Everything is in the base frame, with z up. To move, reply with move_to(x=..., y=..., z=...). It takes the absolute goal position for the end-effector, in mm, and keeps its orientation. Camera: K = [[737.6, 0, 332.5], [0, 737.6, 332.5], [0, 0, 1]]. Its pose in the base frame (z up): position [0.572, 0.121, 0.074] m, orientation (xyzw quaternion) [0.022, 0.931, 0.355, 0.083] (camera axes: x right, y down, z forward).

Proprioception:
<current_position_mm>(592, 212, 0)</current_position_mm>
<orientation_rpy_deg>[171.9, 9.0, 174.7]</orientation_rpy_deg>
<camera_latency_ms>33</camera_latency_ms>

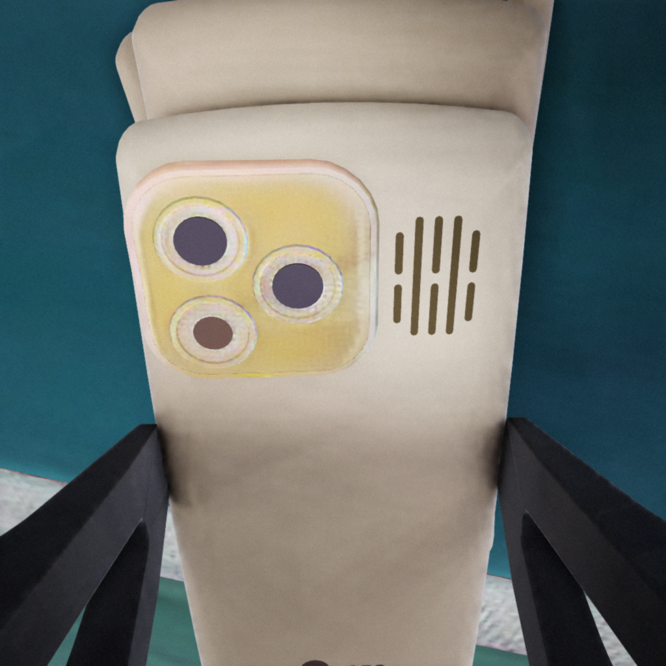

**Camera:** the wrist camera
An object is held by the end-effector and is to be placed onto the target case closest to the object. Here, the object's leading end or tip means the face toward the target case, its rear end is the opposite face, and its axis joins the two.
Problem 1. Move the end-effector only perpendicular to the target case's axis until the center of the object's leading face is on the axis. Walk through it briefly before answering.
Now at (592, 212, 0)
Move by (-1, -8, 0)
x: 592 - 1 = 591
y: 212 - 8 = 204
z: 0 + 0 = 0
Final answer: move_to(x=591, y=204, z=0)
